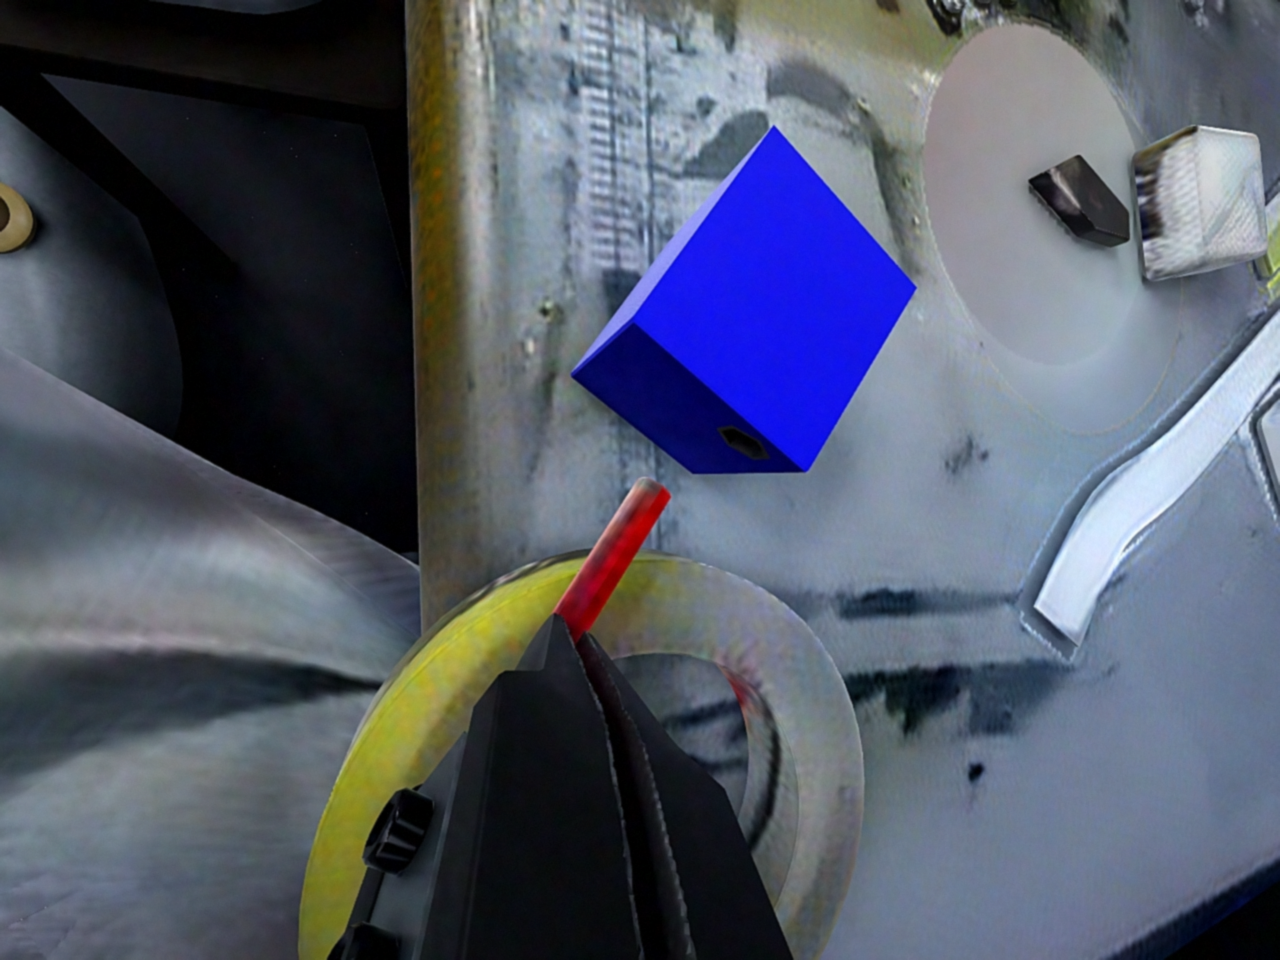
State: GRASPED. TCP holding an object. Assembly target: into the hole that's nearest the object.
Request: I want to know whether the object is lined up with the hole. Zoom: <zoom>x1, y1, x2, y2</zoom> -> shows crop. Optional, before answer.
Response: <zoom>490, 360, 810, 680</zoom>
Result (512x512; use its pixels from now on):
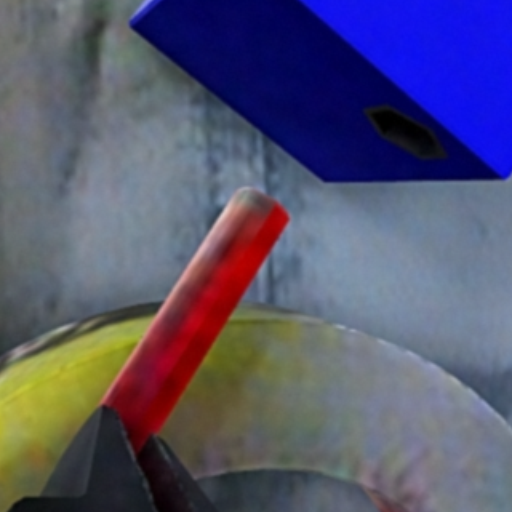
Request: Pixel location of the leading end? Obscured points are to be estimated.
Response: [265, 200]
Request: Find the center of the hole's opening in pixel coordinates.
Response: [405, 133]
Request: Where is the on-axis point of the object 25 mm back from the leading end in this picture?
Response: [143, 394]
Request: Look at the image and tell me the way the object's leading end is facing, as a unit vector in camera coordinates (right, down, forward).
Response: [0.53, -0.82, 0.21]
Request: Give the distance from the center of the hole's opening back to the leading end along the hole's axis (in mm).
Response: 15 mm
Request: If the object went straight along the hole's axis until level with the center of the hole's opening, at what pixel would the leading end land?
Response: [335, 95]
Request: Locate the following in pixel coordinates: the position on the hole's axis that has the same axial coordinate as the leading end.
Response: [336, 242]
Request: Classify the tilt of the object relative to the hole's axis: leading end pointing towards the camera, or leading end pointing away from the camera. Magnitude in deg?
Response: Away, 1°
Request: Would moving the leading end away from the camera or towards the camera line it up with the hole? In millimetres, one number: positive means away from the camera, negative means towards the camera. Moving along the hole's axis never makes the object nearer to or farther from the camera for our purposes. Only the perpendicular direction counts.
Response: -2
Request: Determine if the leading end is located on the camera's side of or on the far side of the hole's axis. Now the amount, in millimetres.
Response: Far side, 2 mm
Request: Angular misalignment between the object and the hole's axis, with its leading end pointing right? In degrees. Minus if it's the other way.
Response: -1
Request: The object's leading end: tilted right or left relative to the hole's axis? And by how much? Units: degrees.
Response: Left, 1°
